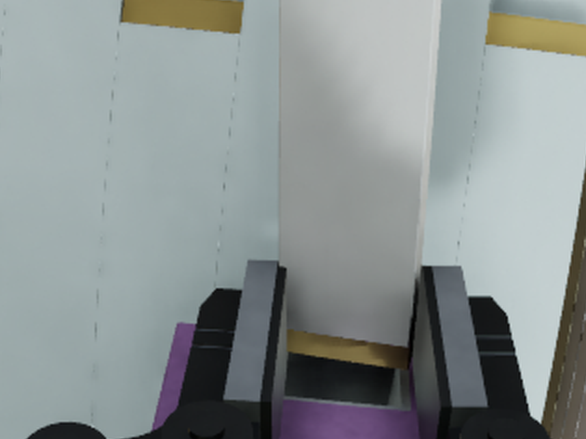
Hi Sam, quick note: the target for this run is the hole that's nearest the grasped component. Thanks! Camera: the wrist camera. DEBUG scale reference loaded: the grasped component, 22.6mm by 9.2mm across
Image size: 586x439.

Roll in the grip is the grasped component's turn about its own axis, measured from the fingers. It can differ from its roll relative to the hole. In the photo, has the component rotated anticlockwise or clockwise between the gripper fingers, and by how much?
It has rotated 12° clockwise between the fingers.

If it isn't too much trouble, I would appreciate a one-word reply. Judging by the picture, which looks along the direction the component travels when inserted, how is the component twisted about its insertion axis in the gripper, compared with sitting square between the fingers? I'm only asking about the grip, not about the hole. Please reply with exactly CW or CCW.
CW

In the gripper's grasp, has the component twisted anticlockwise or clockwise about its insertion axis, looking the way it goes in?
Clockwise

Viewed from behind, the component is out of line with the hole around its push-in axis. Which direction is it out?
Clockwise

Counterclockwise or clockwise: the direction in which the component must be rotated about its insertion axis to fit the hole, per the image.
counterclockwise

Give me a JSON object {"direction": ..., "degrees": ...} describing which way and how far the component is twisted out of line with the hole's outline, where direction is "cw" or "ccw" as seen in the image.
{"direction": "cw", "degrees": 12}

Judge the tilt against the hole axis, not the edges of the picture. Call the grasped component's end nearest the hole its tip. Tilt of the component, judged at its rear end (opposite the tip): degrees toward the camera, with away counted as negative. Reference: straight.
-3°

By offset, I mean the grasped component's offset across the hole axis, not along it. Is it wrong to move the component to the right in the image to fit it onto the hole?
Yes

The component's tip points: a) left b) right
b

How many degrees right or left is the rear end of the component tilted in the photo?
6° left.
